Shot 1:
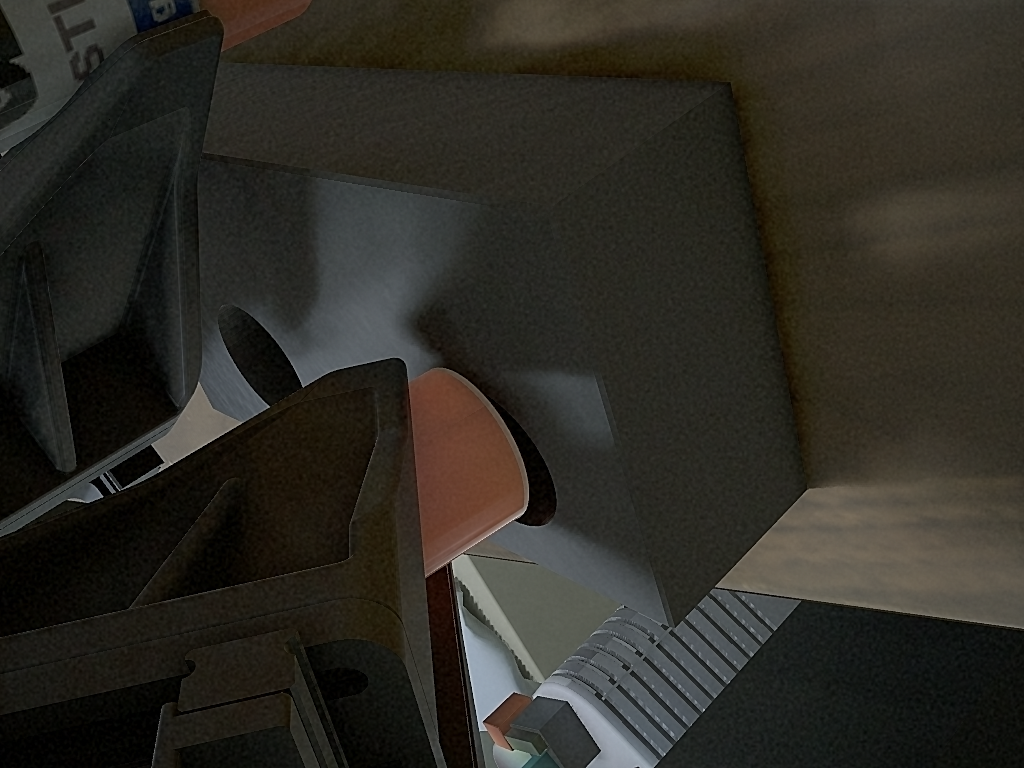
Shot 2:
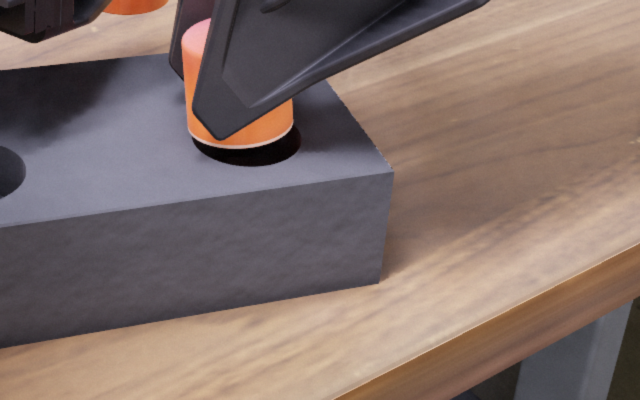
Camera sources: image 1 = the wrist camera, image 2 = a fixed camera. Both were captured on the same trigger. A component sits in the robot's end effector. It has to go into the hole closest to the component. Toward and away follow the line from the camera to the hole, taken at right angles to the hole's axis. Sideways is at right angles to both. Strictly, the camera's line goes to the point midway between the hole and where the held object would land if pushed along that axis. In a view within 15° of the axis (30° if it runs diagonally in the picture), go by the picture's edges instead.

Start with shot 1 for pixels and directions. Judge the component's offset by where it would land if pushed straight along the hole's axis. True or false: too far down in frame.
False

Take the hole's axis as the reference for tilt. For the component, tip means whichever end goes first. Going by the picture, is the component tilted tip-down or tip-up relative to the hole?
tip-down

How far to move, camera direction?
1.7 mm away from the camera.

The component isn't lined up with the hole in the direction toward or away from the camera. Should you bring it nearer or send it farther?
Farther

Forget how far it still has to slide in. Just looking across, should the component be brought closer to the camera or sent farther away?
farther away
